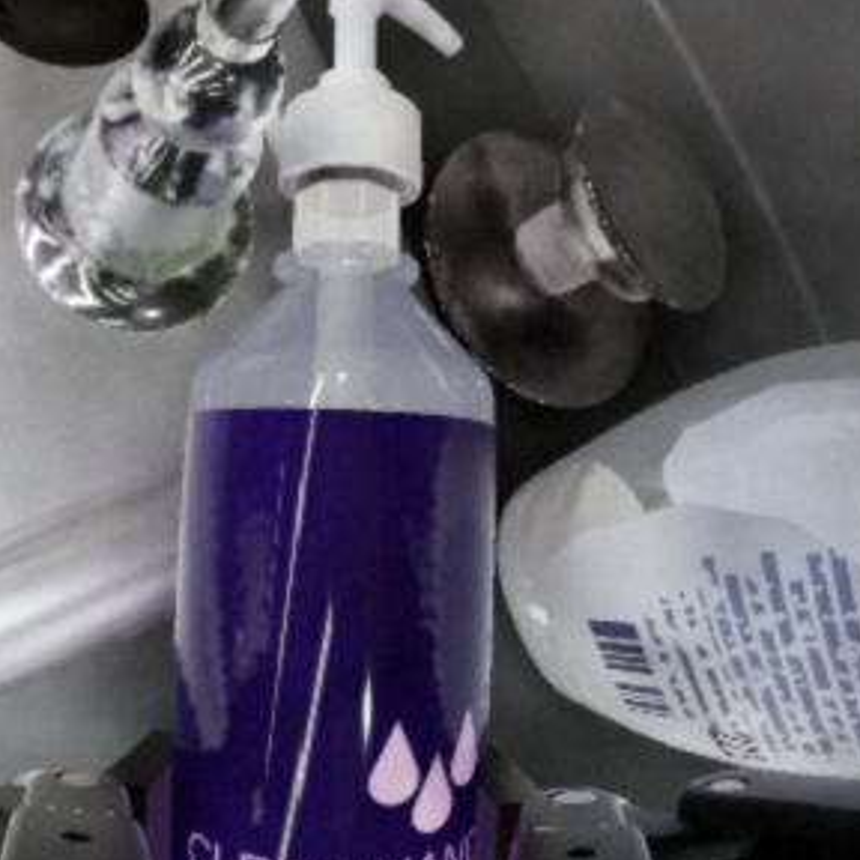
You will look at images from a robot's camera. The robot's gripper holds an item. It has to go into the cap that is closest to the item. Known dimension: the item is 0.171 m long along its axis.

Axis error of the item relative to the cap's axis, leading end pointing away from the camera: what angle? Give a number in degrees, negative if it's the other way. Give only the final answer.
1
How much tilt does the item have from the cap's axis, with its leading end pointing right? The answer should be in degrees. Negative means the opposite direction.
-1
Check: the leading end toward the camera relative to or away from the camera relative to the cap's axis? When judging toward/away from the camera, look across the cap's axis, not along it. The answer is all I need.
Away
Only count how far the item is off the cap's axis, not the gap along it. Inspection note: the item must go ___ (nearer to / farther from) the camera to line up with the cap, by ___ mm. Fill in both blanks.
Nearer to, 2.3 mm
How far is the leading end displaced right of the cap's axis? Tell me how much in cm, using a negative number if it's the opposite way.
-0.01
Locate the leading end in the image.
x=348, y=202
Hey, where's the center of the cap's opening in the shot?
x=349, y=190
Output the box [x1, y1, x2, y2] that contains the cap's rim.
[291, 165, 409, 212]
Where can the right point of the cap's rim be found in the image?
x=408, y=193
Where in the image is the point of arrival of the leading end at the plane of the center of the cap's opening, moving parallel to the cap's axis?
x=348, y=195
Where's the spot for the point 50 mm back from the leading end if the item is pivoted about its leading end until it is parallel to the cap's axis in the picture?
x=334, y=501
